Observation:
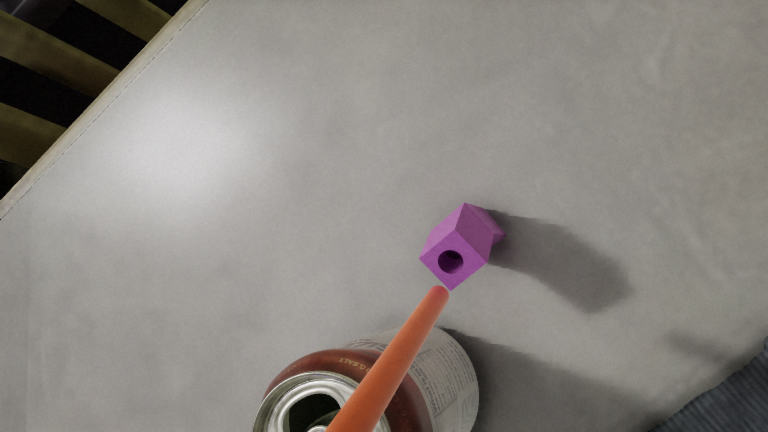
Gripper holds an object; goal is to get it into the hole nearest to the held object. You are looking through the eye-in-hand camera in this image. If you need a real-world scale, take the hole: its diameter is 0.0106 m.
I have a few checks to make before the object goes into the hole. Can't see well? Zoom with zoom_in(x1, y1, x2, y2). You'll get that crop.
zoom_in(370, 240, 510, 380)
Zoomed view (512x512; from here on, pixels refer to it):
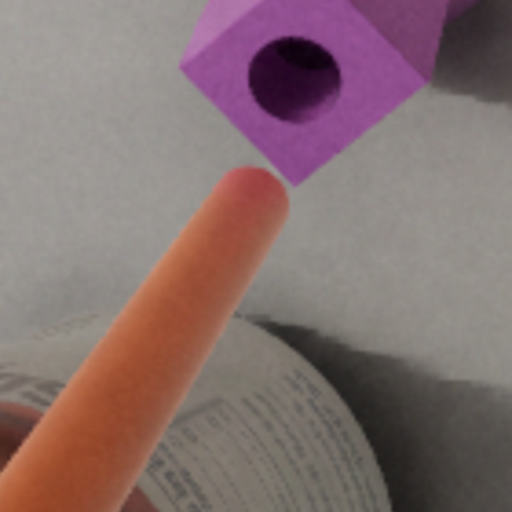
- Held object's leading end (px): (250, 203)
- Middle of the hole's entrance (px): (294, 80)
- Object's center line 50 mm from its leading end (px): (165, 333)
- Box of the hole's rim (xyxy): [248, 36, 342, 123]
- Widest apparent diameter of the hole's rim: 95 px
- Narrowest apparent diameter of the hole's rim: 85 px
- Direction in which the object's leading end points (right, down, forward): [0.22, -0.11, 0.97]
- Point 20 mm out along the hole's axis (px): (268, 158)
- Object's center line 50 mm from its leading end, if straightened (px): (159, 473)
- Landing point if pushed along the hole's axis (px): (293, 78)
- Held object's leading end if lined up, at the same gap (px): (252, 206)
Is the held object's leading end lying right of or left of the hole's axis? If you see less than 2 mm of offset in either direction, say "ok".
ok
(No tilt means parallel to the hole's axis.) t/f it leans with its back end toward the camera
true
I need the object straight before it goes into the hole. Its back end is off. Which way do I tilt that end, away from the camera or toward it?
Away from the camera.
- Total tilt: 14 degrees
